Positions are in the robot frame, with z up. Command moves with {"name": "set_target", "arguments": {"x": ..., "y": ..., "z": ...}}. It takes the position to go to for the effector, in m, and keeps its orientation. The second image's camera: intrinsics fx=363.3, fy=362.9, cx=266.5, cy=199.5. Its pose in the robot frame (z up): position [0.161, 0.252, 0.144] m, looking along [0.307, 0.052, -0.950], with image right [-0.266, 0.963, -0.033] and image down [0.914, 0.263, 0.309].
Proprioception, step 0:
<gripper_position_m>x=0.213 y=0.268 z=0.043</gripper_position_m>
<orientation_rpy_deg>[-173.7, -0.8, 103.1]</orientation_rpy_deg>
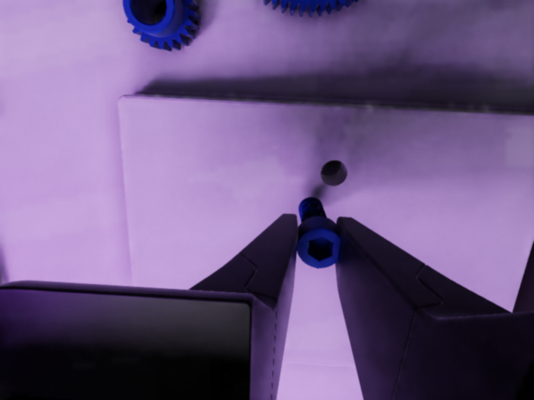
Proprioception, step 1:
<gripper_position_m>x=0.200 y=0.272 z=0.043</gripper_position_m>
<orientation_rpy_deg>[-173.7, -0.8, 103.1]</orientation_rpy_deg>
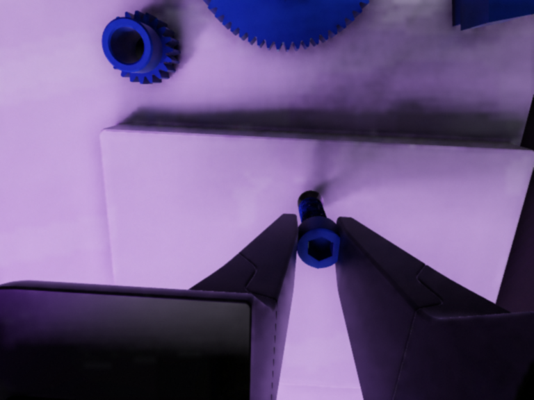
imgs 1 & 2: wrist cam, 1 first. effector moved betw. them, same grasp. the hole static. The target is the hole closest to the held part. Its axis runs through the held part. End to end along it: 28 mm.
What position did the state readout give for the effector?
x=0.200 y=0.272 z=0.043

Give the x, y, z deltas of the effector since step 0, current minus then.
x=-0.013 y=0.004 z=0.000
